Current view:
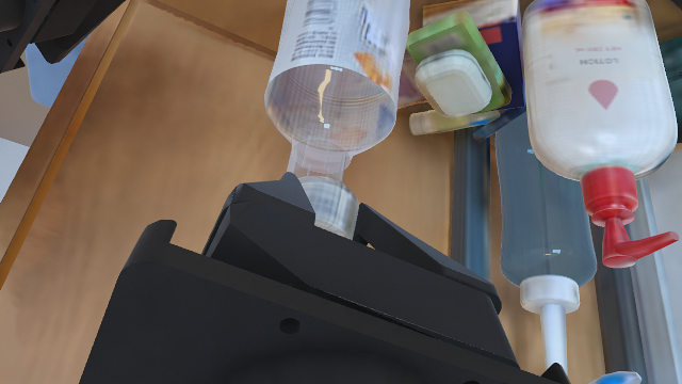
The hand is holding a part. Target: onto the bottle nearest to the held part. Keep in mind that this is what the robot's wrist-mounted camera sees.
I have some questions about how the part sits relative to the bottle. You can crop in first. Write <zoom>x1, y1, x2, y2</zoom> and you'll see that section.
<zoom>280, 130, 430, 280</zoom>
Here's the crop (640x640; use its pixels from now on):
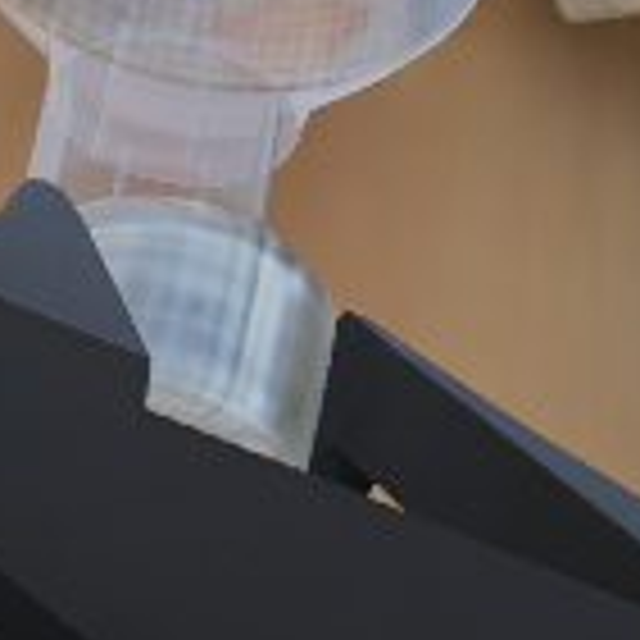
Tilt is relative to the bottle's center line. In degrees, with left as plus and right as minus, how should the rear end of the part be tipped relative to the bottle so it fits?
-2.1°
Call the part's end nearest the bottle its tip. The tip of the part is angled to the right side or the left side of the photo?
It is angled to the right side.
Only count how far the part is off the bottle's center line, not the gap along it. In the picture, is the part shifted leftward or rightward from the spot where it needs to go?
It's shifted rightward.
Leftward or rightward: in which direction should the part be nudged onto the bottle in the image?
Leftward
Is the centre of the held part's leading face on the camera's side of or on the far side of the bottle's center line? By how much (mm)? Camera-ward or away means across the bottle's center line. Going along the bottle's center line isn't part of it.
6.0 mm to the camera's side
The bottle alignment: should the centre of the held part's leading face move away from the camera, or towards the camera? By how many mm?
6.0 mm away
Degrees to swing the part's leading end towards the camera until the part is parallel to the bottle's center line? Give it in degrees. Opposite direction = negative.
5.3
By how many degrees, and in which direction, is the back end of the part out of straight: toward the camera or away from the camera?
5.3°, toward the camera
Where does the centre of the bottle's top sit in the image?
(143, 226)
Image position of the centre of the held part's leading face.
(180, 283)
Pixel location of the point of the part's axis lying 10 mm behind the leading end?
(159, 374)
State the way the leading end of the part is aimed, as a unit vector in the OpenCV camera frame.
[0.16, -0.80, 0.58]
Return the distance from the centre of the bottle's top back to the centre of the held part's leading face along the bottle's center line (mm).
8.7
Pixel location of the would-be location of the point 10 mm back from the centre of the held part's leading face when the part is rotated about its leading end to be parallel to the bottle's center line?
(162, 380)
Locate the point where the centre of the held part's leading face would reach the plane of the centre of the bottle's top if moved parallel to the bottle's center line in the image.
(195, 202)
